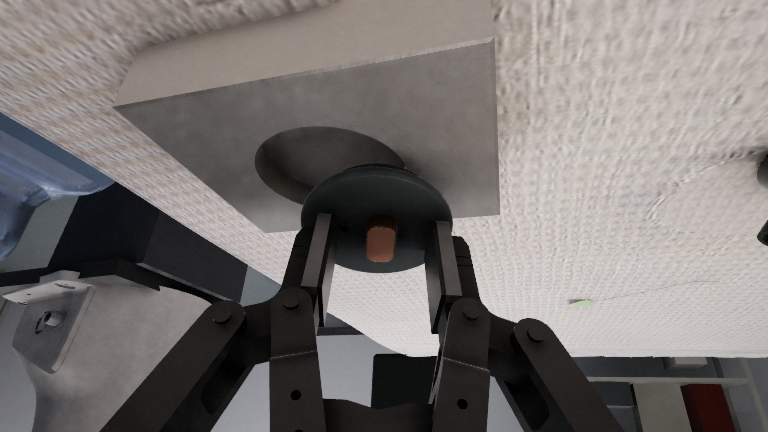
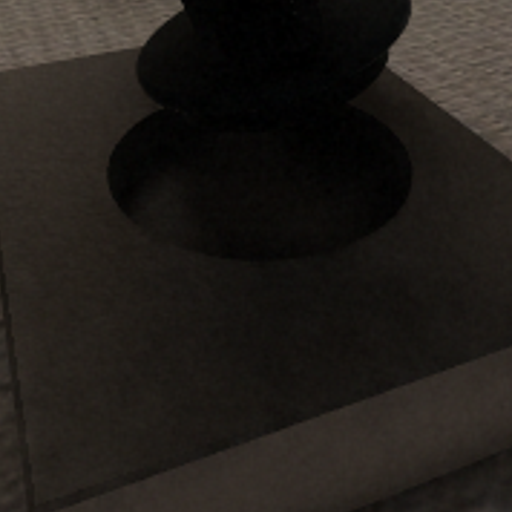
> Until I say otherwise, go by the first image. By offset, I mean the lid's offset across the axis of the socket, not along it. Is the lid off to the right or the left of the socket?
It's off to the right.

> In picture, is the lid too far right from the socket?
Yes

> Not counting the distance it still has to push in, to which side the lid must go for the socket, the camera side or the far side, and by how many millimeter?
To the camera side, 5.6 mm.

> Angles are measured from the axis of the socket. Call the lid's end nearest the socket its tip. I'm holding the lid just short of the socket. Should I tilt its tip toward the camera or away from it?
Toward the camera.
